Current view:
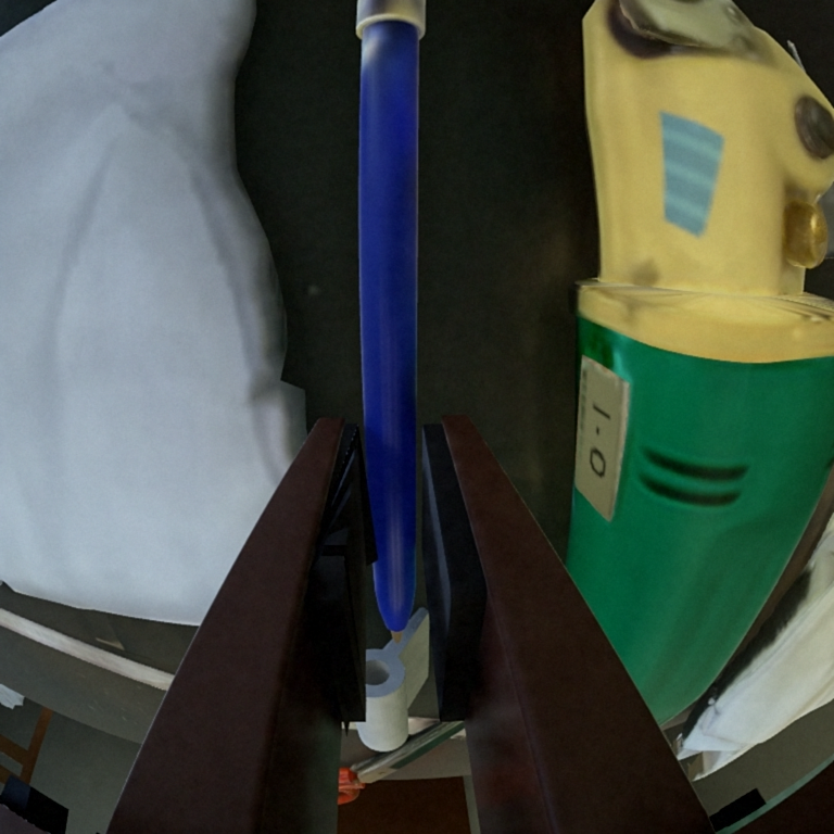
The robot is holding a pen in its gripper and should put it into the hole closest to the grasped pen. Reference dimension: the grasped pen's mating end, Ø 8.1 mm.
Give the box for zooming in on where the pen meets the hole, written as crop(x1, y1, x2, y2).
crop(320, 550, 510, 740)
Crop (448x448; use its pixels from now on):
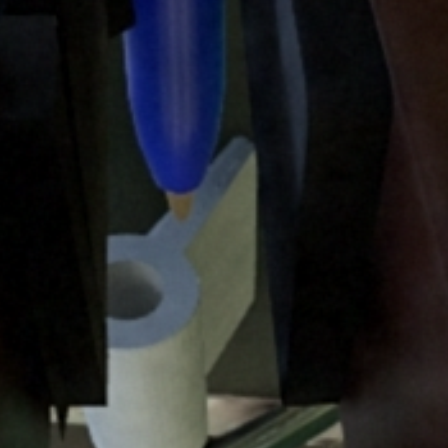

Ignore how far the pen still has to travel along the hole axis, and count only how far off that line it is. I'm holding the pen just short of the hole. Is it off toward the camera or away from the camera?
It's off toward the camera.

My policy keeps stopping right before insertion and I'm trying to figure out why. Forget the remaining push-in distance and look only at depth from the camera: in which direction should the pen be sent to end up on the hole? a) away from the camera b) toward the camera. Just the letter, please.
a

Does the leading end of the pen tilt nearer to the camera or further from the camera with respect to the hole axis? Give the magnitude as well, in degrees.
0°
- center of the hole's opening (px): [126, 289]
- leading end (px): [181, 223]
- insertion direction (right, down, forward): [0.01, 0.93, 0.38]
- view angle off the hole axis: 33°
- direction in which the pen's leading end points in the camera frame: [0.00, 0.93, 0.38]
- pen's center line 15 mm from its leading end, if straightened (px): [175, 125]
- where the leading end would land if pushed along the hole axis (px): [189, 323]
